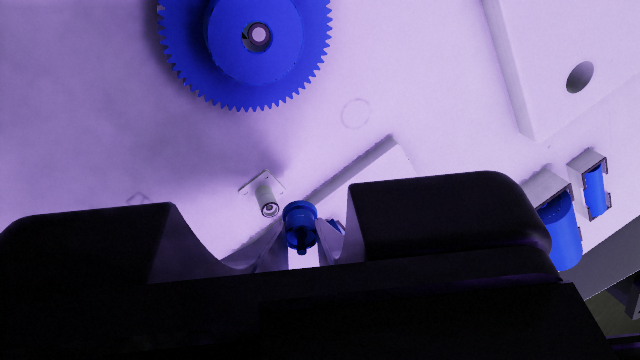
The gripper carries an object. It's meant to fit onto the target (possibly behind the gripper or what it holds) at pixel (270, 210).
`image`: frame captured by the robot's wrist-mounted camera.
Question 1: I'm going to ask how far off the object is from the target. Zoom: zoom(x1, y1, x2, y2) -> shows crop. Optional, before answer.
zoom(220, 120, 370, 270)
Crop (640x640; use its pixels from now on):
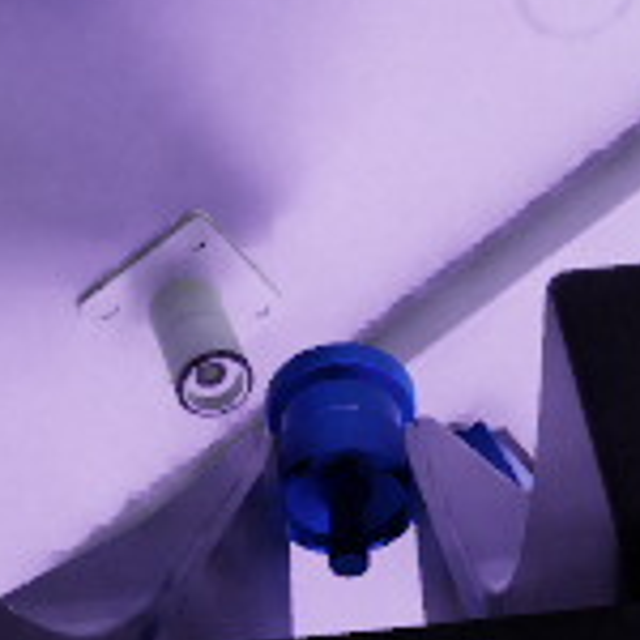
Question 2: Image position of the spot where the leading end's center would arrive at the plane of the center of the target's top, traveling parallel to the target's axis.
x=302, y=322
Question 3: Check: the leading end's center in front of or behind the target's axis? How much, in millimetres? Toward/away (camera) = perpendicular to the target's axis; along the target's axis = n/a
In front, 3 mm
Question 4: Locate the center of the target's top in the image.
x=215, y=386
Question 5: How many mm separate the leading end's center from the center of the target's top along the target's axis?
13 mm
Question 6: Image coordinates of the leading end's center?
x=340, y=396
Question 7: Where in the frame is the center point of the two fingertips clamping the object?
x=336, y=460
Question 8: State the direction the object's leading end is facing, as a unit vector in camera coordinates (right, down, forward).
[-0.07, -0.60, 0.80]
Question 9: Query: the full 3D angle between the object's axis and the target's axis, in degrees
16 deg
